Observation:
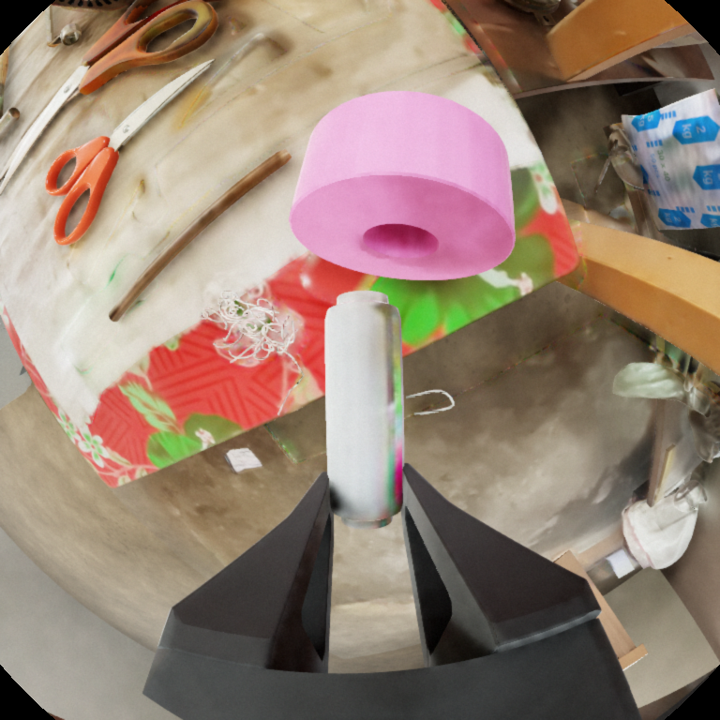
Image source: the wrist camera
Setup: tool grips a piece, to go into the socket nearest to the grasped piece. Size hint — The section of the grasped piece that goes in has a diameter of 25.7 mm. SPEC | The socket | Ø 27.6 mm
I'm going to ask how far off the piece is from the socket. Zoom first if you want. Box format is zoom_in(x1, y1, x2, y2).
zoom_in(170, 130, 610, 570)
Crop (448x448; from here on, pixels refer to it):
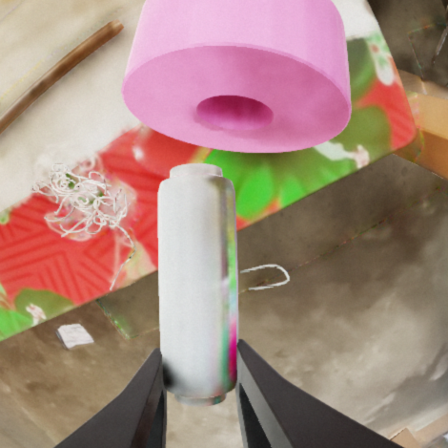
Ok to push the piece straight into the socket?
Not yet. Tilt the piece's rear end 8 degrees left, pivoting on its leading end. Move the piece 11.1 mm right. Then guide it straight in.
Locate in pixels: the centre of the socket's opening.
(235, 114)
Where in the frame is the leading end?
(196, 171)
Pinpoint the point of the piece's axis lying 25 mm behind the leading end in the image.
(197, 245)
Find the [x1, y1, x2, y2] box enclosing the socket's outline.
[196, 95, 274, 129]
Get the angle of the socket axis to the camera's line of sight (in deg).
64
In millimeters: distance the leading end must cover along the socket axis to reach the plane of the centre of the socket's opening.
22.8 mm
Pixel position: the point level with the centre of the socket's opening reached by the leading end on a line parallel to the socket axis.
(203, 111)
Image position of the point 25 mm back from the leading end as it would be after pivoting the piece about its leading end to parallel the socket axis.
(186, 244)
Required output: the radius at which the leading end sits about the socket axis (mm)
11.1
